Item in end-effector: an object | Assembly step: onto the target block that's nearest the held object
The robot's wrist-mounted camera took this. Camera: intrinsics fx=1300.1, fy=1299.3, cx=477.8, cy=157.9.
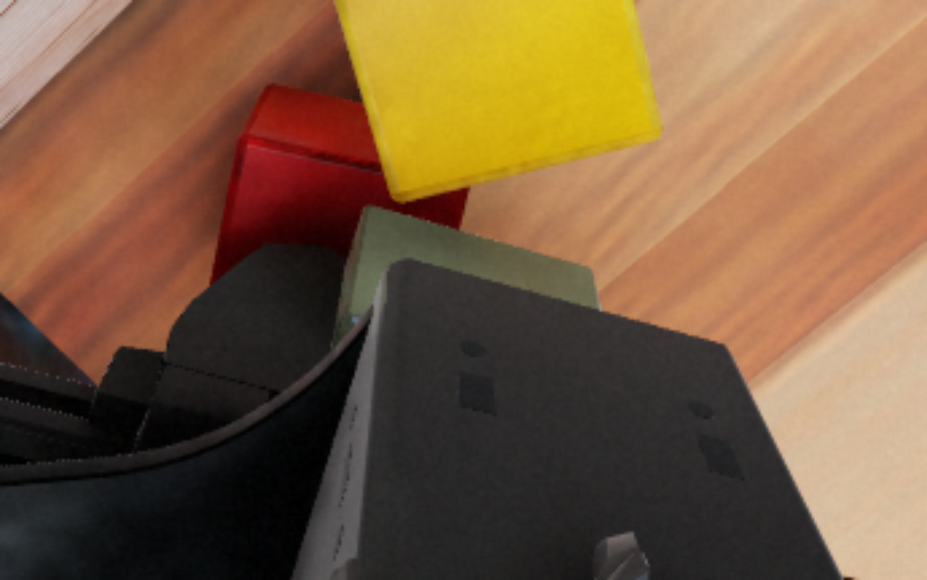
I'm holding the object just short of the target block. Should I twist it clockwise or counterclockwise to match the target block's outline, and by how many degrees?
Counterclockwise, 4 degrees.
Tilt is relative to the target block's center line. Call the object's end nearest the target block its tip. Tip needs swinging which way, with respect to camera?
Away from the camera.
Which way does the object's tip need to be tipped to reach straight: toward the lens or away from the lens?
Away from the lens, by 5°.
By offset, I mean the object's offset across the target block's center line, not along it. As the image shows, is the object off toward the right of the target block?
Yes
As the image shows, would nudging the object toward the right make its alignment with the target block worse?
Yes
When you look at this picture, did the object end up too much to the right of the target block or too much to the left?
right
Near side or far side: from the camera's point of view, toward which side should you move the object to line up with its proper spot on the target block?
Near side
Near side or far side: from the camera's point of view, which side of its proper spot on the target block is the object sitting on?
Far side
